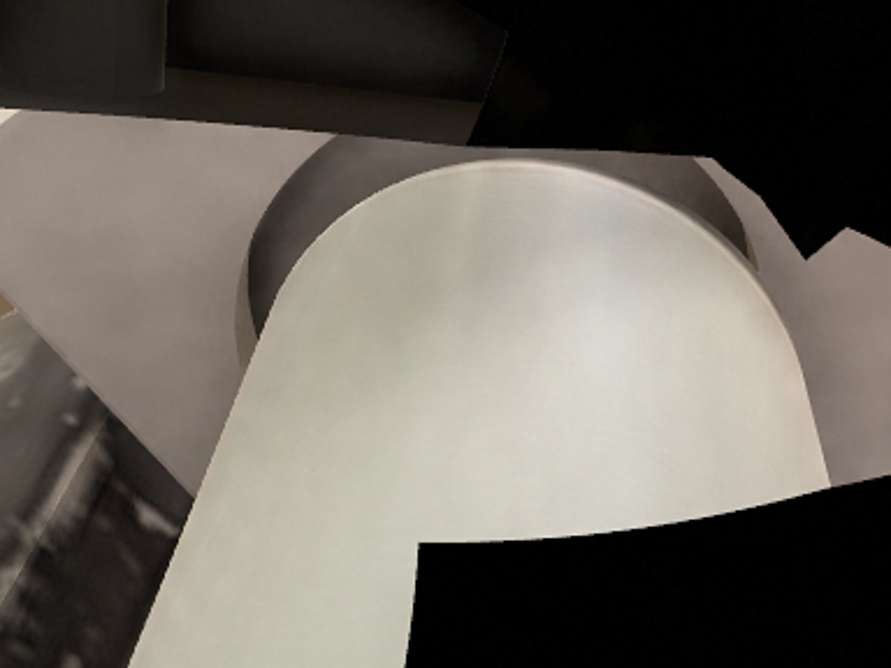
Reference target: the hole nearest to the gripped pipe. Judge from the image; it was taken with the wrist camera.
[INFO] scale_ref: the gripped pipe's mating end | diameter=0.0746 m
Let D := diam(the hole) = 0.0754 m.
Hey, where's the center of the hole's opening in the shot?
(501, 341)
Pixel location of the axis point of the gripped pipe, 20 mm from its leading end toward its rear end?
(521, 494)
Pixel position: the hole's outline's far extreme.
(516, 557)
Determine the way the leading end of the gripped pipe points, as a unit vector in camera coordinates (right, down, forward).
[0.04, -0.48, 0.87]
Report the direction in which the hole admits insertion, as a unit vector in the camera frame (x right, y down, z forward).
[-0.03, -0.49, 0.87]
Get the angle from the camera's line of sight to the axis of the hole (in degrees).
28°
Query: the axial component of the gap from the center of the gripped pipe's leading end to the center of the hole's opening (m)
0.012 m
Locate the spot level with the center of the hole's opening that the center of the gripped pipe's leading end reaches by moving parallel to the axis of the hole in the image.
(524, 369)
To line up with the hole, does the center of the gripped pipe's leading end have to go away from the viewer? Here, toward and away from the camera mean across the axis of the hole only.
No
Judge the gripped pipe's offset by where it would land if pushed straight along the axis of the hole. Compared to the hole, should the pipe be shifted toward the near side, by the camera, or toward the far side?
Toward the near side, 5 mm.
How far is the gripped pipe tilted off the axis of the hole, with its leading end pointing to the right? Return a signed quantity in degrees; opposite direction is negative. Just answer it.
4
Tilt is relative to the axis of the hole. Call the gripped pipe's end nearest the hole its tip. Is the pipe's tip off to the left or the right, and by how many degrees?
The right, 4°
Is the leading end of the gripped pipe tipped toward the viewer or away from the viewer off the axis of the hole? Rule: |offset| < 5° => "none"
none
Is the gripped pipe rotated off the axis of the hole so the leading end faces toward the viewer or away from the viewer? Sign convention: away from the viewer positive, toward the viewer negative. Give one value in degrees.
1
